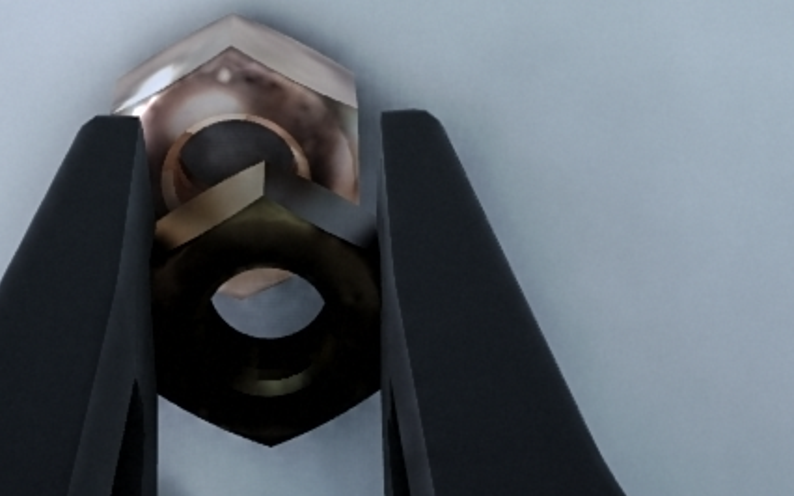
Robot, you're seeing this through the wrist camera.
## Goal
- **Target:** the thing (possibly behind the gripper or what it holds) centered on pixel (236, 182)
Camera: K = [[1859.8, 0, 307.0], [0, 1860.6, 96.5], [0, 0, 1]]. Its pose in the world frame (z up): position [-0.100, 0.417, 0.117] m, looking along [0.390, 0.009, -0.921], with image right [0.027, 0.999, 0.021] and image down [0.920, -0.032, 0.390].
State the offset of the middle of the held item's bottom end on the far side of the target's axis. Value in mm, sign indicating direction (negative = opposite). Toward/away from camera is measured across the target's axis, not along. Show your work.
Leading end at (268, 279), target at (236, 182)
Gap along the axis ≈ 2.6 mm
Pushed straight on, it lands at (268, 260)
Its miss has a component of 77.4 px further from the camera
Scale that way ≈ 13.76 px/mm
Offset = 77.4 / 13.76 = 5.6 mm
So: 5.6

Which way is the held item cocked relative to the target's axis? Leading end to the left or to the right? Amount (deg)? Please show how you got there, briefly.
Leading end at (268, 279)
10 mm back along its center line: (266, 351)
If it were straight, that would be at (269, 360)
The difference has a component of 2.8 px to the left
At about 16.85 px/mm, that's 2.8 / 16.85 = 0.2 mm
Its tail end leans asin(0.2 / 10) = 1° that way, so its leading end points to the right
So: 1° right

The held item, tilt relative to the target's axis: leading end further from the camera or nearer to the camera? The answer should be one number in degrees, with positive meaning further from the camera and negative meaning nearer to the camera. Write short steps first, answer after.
If it were straight, the held item would be seen about 29° from end-on
It's seen about 25° from end-on
Its tail end leans 29 - 25 = 4° nearer to the camera, so its leading end points further from the camera
So: 4

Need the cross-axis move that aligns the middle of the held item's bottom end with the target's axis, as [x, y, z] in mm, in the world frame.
[-5.7, -1.9, 0.0]

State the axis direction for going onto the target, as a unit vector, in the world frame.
[0.00, 0.00, -1.00]

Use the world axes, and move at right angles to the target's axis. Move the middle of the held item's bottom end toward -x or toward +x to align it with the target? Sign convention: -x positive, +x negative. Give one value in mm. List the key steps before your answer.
Move to the right ≈ -2.1 mm, along [0.05, 1.00, 0.00]
Move further from the camera ≈ -5.6 mm, along [1.00, -0.05, 0.00]
x: -2.1 × 0.05 + -5.6 × 1.0 = -5.7 mm
So: 5.7

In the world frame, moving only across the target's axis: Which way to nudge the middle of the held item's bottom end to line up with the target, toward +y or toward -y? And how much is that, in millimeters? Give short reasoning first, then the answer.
Move to the right ≈ -2.1 mm, along [0.05, 1.00, 0.00]
Move further from the camera ≈ -5.6 mm, along [1.00, -0.05, 0.00]
y: -2.1 × 1.0 + -5.6 × -0.05 = -1.8 mm
So: 1.8 mm -y

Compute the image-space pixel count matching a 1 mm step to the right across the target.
15.5

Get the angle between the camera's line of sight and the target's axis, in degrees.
26
